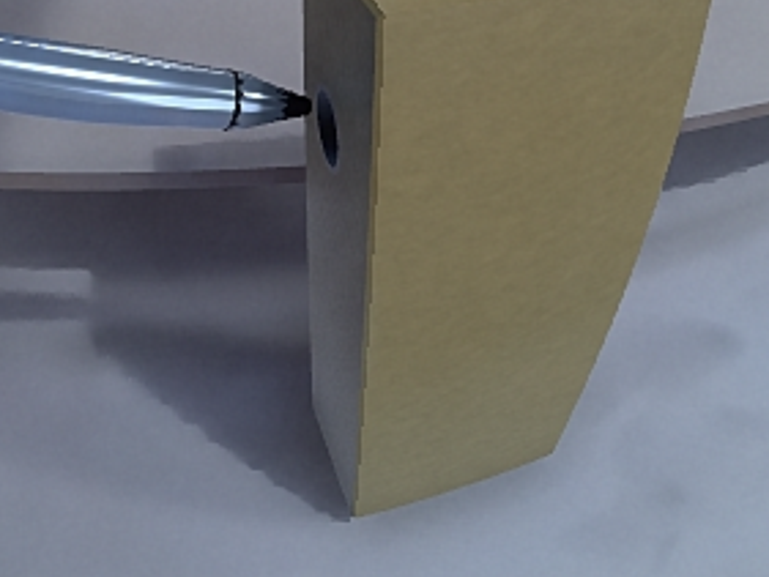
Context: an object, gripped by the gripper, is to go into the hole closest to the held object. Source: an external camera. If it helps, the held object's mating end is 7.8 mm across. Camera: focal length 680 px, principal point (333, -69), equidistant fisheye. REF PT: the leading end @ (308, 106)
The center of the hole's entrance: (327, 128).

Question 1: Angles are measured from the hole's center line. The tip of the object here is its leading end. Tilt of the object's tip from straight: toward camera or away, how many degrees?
Away, 12.9°

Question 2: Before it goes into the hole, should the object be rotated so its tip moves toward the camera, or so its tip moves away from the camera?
It should be rotated so its tip moves toward the camera.

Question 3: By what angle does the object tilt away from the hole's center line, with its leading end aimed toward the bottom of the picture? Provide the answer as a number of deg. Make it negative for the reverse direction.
11.2

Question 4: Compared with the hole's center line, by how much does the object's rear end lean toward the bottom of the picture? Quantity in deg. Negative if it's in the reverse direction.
-11.2

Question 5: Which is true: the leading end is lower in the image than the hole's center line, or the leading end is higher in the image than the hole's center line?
Higher

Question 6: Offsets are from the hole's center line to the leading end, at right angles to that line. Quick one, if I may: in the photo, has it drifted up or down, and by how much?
Up, 3 mm

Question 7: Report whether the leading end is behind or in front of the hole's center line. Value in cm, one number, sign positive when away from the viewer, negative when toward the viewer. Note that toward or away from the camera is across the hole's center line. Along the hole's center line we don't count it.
0.2

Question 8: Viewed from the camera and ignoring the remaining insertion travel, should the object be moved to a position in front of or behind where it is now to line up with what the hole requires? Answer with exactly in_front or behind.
in_front
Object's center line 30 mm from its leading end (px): (56, 80)
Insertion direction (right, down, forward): [0.96, -0.08, 0.26]
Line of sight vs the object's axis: 66.6°
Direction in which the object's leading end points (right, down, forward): [0.90, 0.17, 0.40]
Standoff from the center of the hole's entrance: 0.1 cm
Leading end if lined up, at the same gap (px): (316, 130)
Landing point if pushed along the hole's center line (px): (318, 105)
